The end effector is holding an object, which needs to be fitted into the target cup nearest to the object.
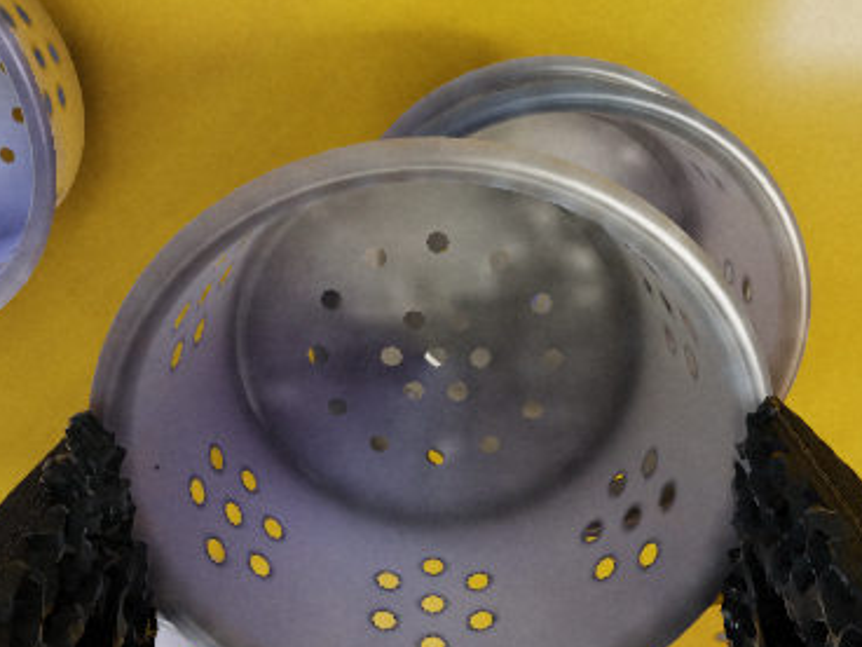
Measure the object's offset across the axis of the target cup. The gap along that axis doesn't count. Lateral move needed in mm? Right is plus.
18.2 mm
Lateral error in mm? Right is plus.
-18.2 mm
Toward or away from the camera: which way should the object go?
Away from the camera
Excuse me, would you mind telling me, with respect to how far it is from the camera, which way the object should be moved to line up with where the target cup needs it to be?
Farther from the camera
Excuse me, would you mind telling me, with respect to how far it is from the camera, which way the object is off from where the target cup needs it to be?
Too near the camera
